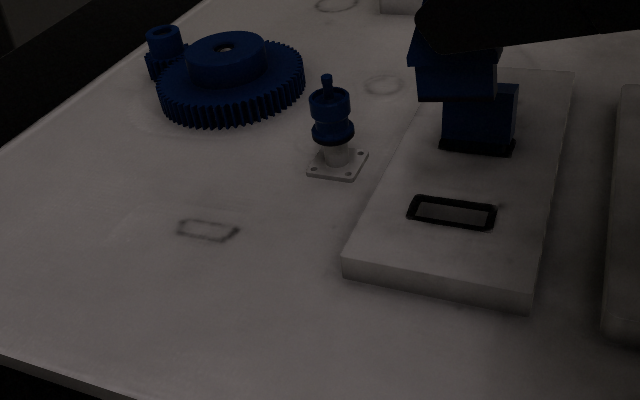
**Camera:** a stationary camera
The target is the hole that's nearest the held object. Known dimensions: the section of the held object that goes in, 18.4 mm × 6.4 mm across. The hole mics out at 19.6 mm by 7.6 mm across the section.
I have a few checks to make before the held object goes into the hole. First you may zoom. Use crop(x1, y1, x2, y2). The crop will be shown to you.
crop(360, 10, 630, 280)
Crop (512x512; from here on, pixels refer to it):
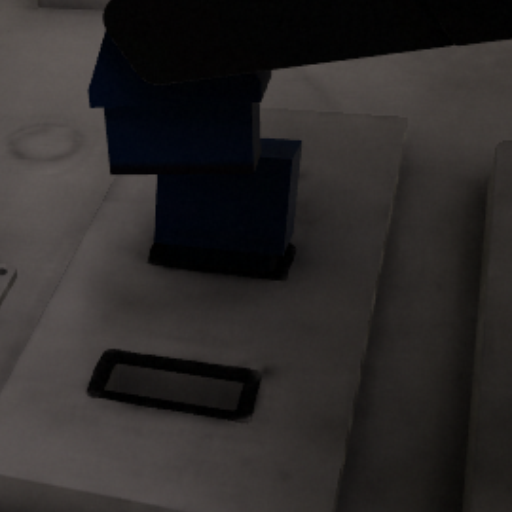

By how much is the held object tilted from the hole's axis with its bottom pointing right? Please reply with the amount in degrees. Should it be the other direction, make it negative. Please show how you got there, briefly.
Bottom at (185, 164)
10 mm back along its center line: (180, 90)
If it were straight, that would be at (186, 93)
The difference has a component of 6.5 px left
At about 8.14 px/mm, that's 6.5 / 8.14 = 0.8 mm
Its top leans asin(0.8 / 10) = 5° that way, so its bottom points right
Final answer: 5

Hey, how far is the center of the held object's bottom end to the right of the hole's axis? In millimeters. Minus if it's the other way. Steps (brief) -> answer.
Bottom at (185, 164), hole at (173, 384)
Gap along the axis ≈ 35.2 mm
Pushed straight in, it lands at (180, 373)
Its miss has a component of 6.5 px right
Scale that way ≈ 6.9 px/mm
Offset = 6.5 / 6.9 = 0.9 mm
Final answer: 0.9

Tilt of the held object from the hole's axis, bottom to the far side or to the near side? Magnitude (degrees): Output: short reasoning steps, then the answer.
Bottom at (185, 164)
10 mm back along its center line: (180, 90)
If it were straight, that would be at (186, 93)
The difference has a component of 3.5 px to the far side
At about 3.54 px/mm, that's 3.5 / 3.54 = 1.0 mm
Its top leans asin(1.0 / 10) = 6° that way, so its bottom points to the near side
Final answer: 6° to the near side

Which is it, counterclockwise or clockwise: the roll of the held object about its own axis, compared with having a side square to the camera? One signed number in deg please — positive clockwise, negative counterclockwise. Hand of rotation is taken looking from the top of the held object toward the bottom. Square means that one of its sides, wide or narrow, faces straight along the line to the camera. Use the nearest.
12

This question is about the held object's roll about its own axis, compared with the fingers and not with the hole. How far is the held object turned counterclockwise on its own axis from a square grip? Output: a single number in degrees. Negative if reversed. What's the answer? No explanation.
2

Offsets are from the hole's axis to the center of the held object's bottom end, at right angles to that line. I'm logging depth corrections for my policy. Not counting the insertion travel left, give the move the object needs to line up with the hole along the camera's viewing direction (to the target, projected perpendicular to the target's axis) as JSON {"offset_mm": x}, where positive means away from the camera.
{"offset_mm": -2.5}

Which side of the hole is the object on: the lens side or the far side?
the far side

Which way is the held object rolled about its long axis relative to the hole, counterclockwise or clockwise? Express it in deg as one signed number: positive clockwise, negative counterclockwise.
-2

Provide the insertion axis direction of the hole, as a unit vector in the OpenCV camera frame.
[0.12, 0.78, 0.61]

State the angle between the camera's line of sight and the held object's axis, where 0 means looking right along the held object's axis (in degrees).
67

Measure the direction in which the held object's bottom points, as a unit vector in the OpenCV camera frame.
[0.18, 0.84, 0.51]

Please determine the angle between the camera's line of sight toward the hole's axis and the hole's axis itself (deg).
50

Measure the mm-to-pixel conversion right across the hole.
6.9

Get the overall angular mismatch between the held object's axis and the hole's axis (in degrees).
7
